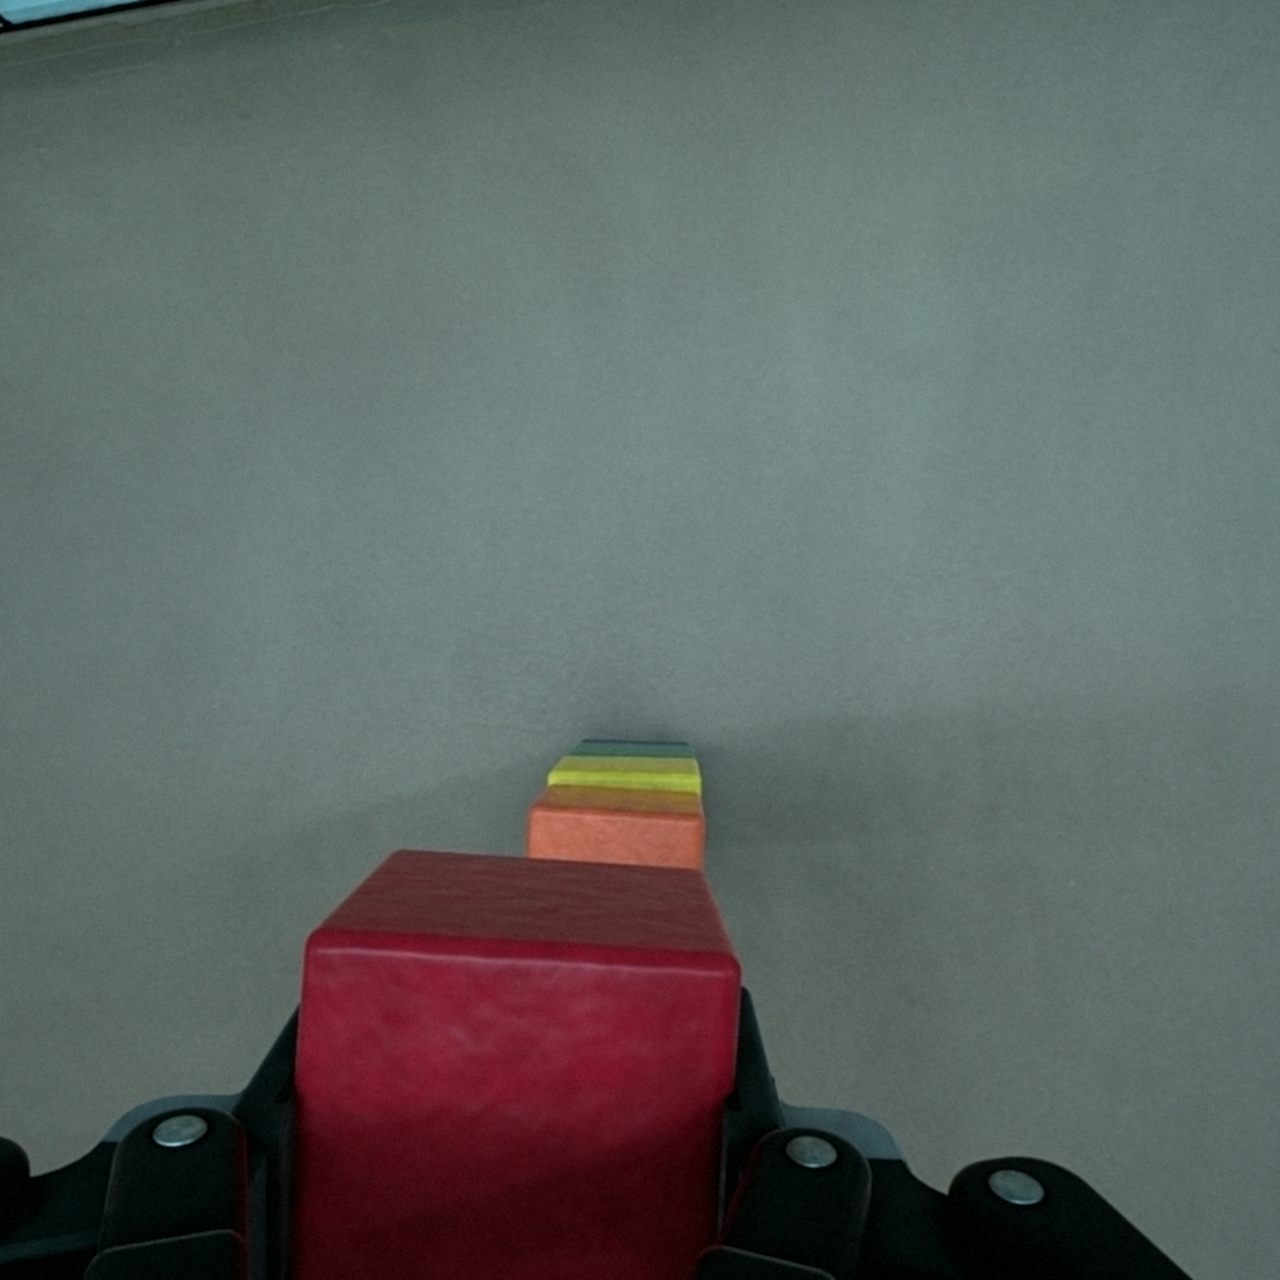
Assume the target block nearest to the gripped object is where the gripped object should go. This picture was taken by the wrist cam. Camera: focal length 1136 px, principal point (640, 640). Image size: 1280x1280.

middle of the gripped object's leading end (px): (538, 1015)
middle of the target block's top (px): (611, 901)
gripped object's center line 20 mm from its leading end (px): (528, 1065)
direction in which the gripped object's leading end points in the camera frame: [-0.02, -0.01, 1.00]
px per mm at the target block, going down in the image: 3.6
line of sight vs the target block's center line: 13°
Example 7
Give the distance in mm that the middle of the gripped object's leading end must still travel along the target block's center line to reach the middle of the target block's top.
Can't tell exactly from nearly end-on: roughly 123 to 157 mm. A look from the side would help.
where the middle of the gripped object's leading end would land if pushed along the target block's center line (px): (599, 842)
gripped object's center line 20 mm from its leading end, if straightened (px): (520, 1065)
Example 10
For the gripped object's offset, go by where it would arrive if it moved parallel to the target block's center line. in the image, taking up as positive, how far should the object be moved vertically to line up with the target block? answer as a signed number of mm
-16.6 mm
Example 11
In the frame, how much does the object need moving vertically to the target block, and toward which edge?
16.6 mm, toward the bottom edge
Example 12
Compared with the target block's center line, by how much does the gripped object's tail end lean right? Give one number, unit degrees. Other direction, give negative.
3
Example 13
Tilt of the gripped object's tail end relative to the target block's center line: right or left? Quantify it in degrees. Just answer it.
3° right
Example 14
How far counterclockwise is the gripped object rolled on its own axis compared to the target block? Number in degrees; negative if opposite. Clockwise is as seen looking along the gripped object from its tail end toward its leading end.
-1
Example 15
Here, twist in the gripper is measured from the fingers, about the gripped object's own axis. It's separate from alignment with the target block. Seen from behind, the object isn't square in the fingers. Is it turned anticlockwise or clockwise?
clockwise
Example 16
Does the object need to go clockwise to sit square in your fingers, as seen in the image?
No
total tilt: 3°
